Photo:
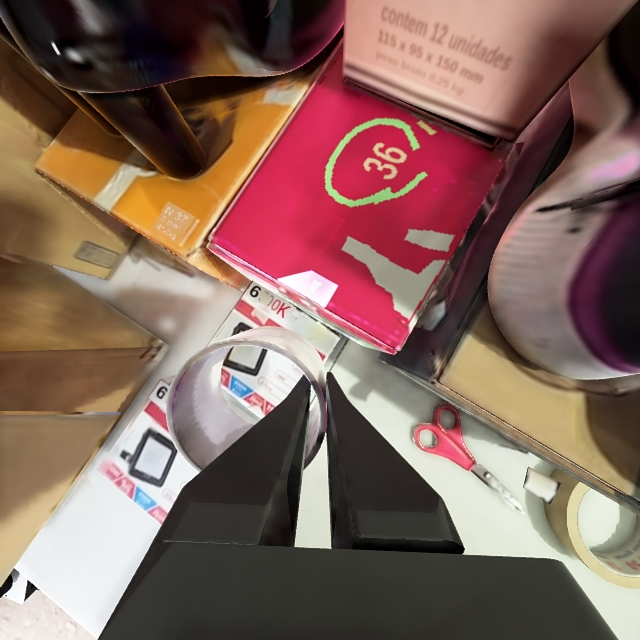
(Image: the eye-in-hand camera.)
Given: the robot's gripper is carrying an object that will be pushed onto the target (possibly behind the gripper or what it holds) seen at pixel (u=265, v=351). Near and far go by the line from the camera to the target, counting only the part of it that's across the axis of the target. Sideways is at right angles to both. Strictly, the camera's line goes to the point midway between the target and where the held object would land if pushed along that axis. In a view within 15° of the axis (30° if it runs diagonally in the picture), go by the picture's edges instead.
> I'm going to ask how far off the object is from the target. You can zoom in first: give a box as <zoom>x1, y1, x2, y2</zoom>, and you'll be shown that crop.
<zoom>110, 180, 500, 570</zoom>
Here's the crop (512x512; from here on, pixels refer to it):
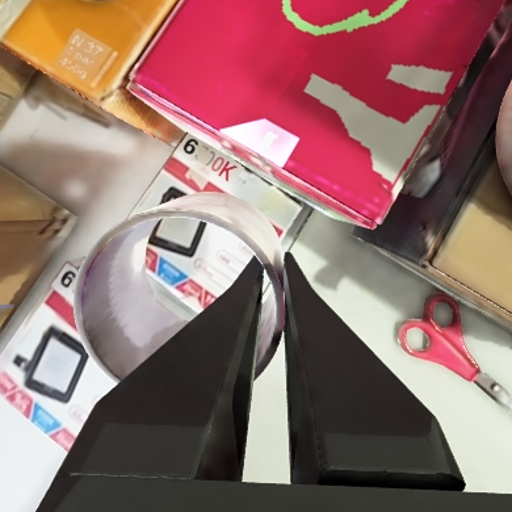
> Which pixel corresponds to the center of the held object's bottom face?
x=211, y=263
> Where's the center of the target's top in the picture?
x=204, y=225
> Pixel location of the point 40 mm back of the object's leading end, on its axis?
x=182, y=307
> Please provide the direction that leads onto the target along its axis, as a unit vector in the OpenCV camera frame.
[0.04, 0.11, 0.99]
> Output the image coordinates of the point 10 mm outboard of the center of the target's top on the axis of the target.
x=199, y=226
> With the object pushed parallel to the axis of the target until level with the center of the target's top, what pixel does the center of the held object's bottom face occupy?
x=229, y=250
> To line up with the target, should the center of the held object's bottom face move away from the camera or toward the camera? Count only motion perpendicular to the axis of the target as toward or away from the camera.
away
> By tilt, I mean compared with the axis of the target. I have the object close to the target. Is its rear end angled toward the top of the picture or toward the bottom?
Bottom
